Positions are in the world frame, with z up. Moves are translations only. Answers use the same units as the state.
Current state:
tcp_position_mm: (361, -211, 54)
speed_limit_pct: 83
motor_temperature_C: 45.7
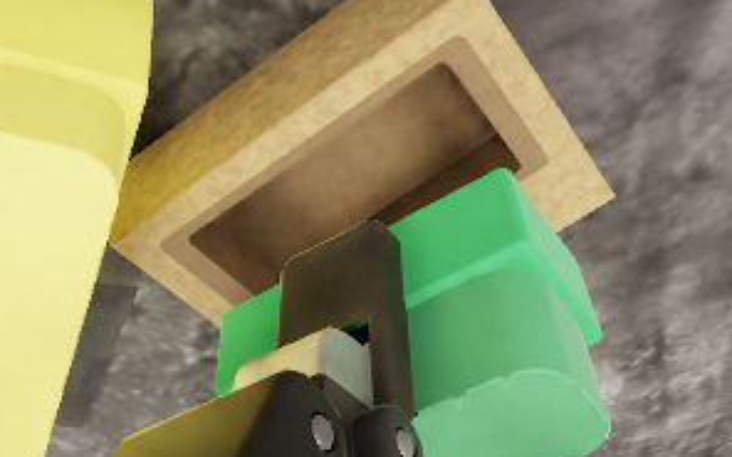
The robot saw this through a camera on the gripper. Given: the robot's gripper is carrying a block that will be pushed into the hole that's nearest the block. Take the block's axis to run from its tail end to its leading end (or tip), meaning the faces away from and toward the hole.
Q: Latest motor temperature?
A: 45.7 C

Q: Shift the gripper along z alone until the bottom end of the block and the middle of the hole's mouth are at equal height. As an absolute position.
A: (361, -211, 29)
